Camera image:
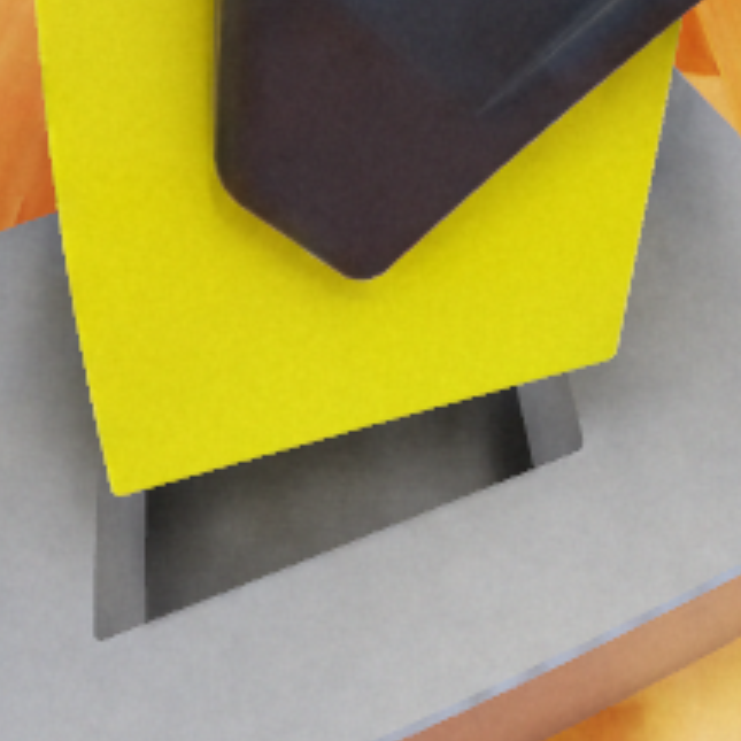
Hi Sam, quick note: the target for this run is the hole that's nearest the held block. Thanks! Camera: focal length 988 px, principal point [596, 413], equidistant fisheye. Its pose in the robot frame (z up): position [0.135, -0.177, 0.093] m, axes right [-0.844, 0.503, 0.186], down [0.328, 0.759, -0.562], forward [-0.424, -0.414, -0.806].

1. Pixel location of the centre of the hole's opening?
[334, 371]
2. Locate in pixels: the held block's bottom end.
[372, 309]
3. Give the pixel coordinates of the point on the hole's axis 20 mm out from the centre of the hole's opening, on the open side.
[328, 197]
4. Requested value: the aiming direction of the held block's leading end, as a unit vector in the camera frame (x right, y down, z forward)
[-0.15, 0.77, 0.62]
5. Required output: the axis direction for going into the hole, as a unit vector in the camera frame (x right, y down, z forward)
[-0.19, 0.56, 0.81]
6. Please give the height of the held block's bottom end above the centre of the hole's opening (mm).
6.5 mm
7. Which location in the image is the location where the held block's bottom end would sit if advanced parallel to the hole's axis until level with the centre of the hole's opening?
[371, 358]
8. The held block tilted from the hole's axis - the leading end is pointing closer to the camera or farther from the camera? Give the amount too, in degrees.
closer, 16°
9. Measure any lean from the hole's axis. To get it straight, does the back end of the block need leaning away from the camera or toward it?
Toward the camera
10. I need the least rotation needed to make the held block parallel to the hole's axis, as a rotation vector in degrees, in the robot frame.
[-15, 7, 0]
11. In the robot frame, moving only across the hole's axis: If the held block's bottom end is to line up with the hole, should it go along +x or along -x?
+x
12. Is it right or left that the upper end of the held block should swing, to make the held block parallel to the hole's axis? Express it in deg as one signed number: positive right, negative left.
-1
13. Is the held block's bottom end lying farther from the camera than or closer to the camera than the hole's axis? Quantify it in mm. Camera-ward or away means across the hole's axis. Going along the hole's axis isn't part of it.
farther, 1.3 mm
